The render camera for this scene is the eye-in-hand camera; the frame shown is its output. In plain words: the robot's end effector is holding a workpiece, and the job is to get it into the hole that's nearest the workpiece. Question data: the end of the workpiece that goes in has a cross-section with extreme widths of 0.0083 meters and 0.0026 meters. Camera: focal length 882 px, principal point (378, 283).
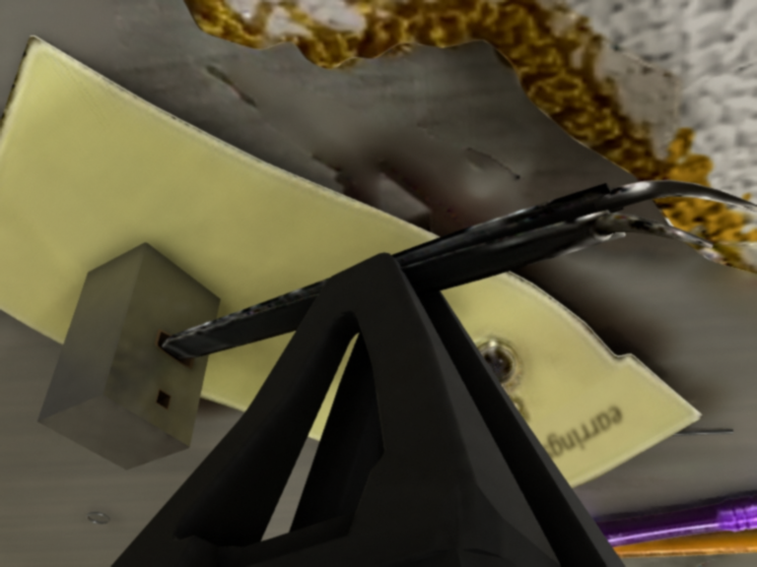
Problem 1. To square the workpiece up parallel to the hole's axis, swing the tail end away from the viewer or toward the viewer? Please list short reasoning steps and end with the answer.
Leading end at (172, 350)
50 mm back along its center line: (342, 297)
If it were straight, that would be at (346, 274)
The difference has a component of 11.6 px toward the viewer
At about 2.54 px/mm, that's 11.6 / 2.54 = 4.6 mm
Its tail end leans asin(4.6 / 50) = 5° that way, so its leading end points away from the viewer
=> Away
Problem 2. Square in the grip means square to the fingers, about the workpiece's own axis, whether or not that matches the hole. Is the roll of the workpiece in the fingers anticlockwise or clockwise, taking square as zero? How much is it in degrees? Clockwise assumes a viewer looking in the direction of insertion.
Anticlockwise, 3°
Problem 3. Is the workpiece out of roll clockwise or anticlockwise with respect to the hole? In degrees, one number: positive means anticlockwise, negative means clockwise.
+1
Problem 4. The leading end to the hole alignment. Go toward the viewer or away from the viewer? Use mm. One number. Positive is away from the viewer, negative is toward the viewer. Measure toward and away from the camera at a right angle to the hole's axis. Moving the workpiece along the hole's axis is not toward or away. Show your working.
Leading end at (172, 350), hole at (175, 349)
Gap along the axis ≈ 3.1 mm
Pushed straight in, it lands at (162, 354)
Its miss has a component of 13.5 px toward the viewer
Scale that way ≈ 2.98 px/mm
Offset = 13.5 / 2.98 = 4.5 mm
=> +4.5
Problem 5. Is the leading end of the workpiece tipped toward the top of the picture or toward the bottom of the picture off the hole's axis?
Up
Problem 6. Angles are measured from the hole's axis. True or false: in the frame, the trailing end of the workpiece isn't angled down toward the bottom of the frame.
False
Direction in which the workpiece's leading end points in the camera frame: [-0.80, 0.25, 0.55]
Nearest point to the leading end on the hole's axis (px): (184, 345)
